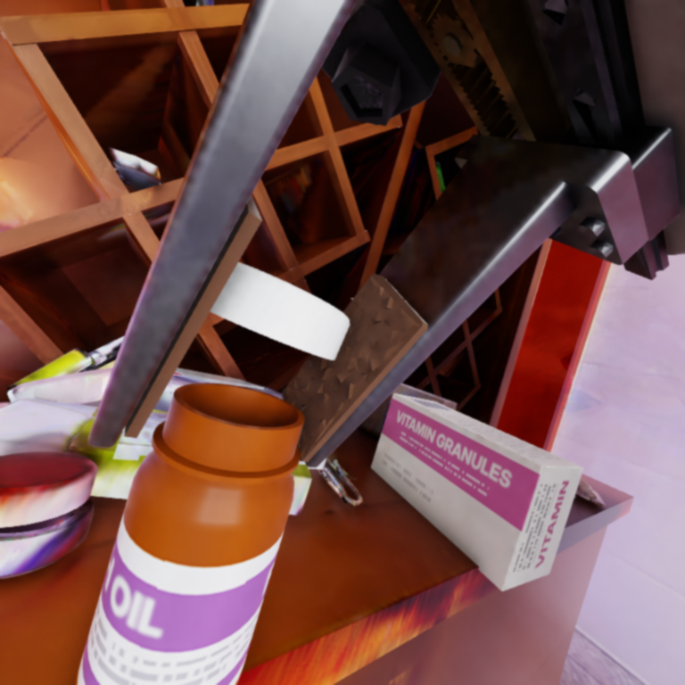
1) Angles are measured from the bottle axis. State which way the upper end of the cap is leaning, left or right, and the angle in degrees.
Right, 7 degrees
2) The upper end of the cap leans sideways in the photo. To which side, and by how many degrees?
Right, 7°
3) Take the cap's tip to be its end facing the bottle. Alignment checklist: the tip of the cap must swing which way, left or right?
right
